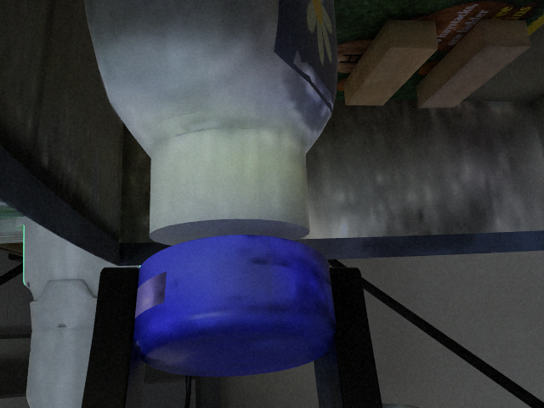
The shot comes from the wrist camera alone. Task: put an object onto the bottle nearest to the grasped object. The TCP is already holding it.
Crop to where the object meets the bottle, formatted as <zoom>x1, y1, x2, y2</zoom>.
<zoom>90, 88, 410, 408</zoom>
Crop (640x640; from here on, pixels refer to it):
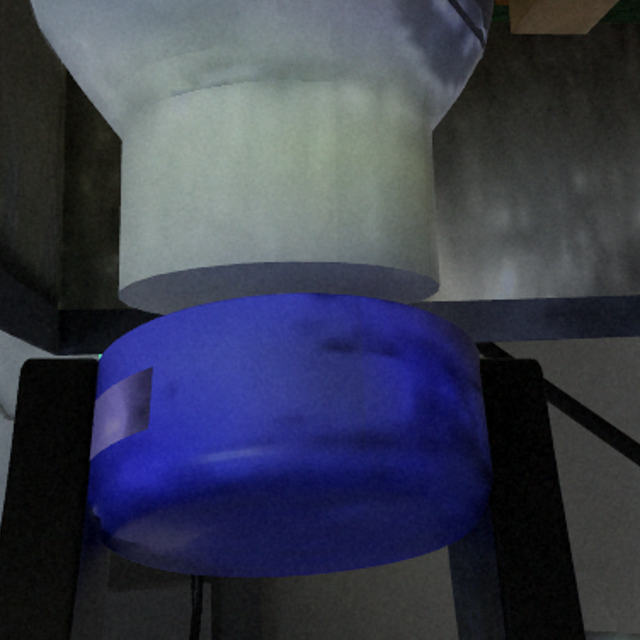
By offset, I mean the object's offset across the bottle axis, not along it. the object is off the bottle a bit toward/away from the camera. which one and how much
toward, 6.6 mm
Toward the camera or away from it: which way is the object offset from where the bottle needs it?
Toward
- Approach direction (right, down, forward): [-0.04, -0.97, 0.24]
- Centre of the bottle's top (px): [281, 295]
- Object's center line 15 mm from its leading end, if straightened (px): [293, 519]
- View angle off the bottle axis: 80°
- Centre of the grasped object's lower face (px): [289, 372]
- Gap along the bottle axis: 9.5 mm
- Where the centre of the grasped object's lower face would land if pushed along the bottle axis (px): [287, 284]
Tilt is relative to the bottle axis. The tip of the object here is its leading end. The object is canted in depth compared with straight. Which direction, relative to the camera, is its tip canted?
Away from the camera
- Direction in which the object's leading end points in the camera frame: [-0.06, -0.86, 0.51]
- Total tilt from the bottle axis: 17°
